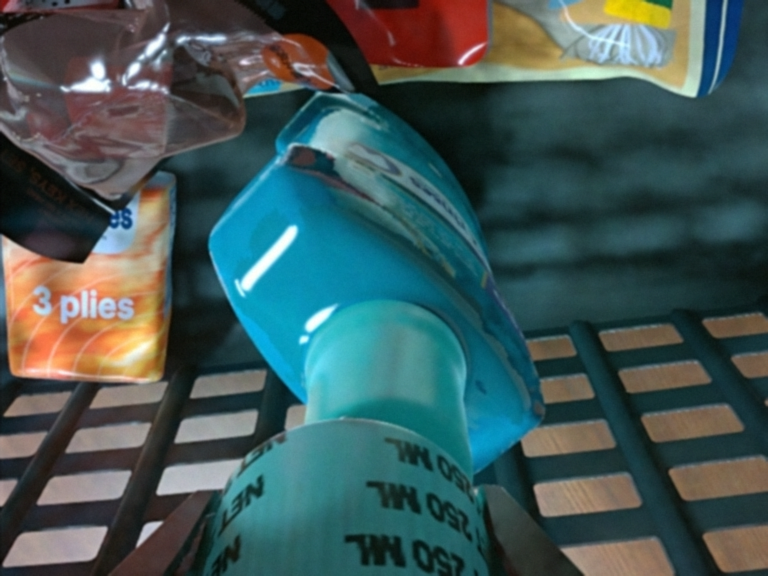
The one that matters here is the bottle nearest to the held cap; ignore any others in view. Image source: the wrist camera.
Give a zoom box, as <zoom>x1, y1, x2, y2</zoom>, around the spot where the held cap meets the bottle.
<zoom>160, 136, 600, 576</zoom>
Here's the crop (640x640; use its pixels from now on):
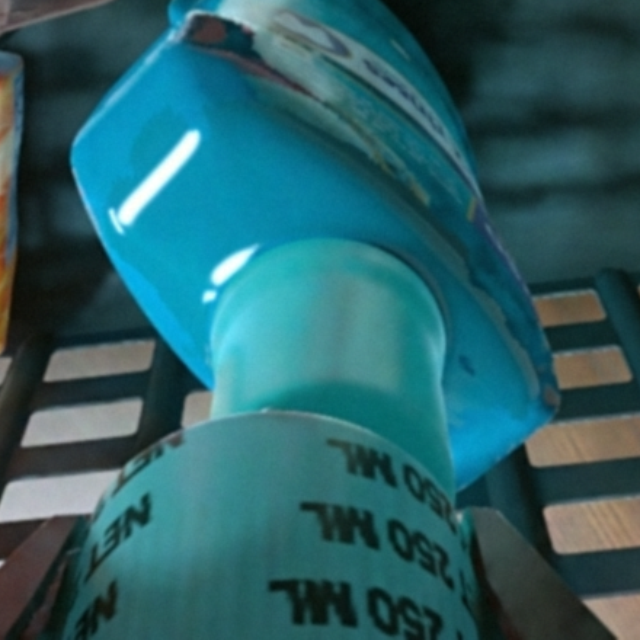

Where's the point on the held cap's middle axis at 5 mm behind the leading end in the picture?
(274, 596)

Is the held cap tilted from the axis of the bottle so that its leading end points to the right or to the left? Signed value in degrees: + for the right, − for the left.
-1.1

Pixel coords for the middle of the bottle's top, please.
(328, 501)

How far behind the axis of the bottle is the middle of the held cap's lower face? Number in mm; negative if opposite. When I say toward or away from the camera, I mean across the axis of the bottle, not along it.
+1

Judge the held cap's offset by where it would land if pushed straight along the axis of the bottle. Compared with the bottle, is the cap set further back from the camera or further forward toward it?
Further back

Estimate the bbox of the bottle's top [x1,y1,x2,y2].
[199, 391, 456, 600]

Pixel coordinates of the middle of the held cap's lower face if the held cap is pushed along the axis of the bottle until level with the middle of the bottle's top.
(278, 512)

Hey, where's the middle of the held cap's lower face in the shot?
(275, 553)

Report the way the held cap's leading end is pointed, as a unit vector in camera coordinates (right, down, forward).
[-0.02, -0.45, 0.89]

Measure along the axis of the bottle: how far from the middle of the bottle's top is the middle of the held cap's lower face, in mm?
6 mm

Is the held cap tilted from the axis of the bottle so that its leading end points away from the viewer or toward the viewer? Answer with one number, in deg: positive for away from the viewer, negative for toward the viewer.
-3.7

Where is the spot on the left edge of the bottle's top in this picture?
(198, 497)
